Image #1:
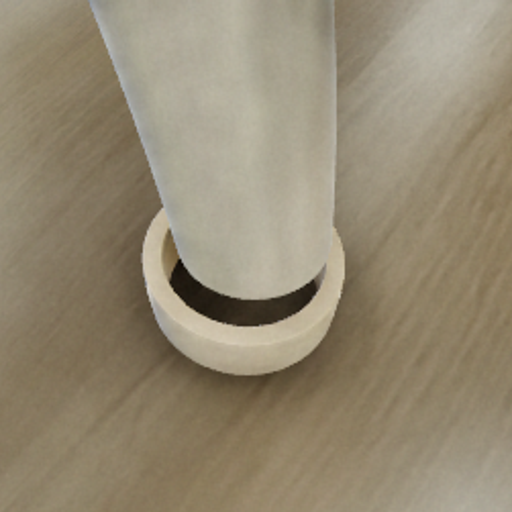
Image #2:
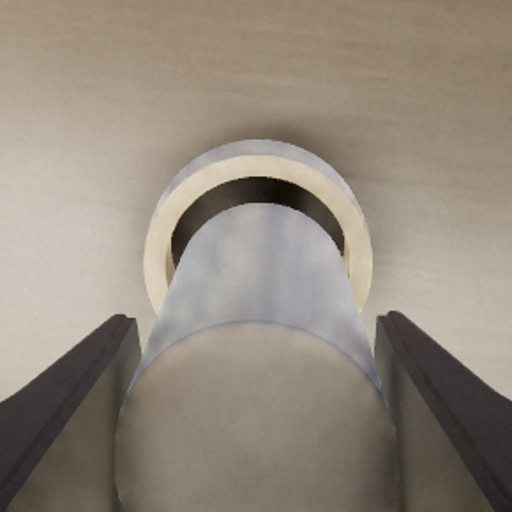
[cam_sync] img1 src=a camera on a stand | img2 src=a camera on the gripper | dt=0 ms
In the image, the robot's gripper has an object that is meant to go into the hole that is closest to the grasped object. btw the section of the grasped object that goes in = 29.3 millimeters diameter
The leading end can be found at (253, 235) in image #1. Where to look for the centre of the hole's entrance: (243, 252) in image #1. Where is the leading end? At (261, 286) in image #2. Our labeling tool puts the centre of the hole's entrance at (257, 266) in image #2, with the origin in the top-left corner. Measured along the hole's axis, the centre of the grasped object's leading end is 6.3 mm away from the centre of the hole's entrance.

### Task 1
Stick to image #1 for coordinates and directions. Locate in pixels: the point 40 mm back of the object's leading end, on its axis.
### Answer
(229, 66)
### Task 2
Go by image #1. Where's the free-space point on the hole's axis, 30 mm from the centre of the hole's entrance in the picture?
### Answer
(244, 148)
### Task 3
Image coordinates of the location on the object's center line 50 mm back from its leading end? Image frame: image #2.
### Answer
(259, 363)
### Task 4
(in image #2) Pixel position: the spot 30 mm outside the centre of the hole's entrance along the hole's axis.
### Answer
(258, 321)
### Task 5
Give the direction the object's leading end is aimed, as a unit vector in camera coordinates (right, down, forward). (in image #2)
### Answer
[0.09, -0.11, 0.99]
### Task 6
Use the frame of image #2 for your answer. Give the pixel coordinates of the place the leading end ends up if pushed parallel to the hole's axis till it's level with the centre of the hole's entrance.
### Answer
(261, 275)
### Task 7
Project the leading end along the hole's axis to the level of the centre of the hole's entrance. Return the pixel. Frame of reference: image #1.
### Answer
(252, 254)
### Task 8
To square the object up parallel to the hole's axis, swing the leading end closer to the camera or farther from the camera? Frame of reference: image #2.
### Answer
closer
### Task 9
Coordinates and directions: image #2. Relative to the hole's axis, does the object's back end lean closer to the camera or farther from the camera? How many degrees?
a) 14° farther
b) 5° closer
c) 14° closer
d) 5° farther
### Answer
b
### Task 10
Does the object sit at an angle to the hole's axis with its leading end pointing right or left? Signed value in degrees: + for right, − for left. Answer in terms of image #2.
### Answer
1
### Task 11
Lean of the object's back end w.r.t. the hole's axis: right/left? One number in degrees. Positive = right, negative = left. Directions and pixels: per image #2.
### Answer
-1
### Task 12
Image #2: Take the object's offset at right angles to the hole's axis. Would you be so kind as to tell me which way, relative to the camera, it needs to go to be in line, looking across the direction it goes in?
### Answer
Toward the camera
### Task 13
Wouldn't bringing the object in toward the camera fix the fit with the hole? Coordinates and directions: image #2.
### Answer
Yes
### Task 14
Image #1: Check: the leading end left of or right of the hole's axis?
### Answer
right
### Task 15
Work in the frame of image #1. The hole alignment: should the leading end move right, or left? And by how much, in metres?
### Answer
left, 0.0018 m
